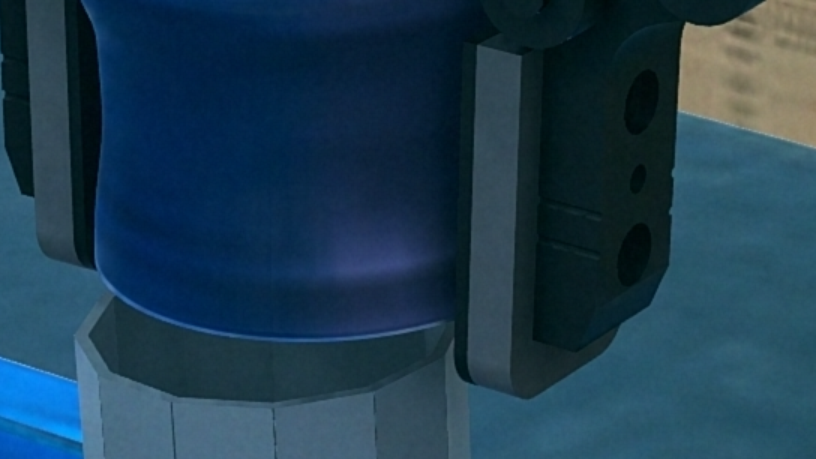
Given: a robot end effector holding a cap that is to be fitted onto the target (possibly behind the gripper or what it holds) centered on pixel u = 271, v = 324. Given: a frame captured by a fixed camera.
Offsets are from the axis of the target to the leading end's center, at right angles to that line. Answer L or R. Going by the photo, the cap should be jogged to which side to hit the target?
L
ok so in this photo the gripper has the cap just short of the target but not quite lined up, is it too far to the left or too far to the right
too far to the right
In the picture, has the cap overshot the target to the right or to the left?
It has overshot to the right.
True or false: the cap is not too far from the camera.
True
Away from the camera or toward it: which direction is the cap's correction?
Away from the camera.
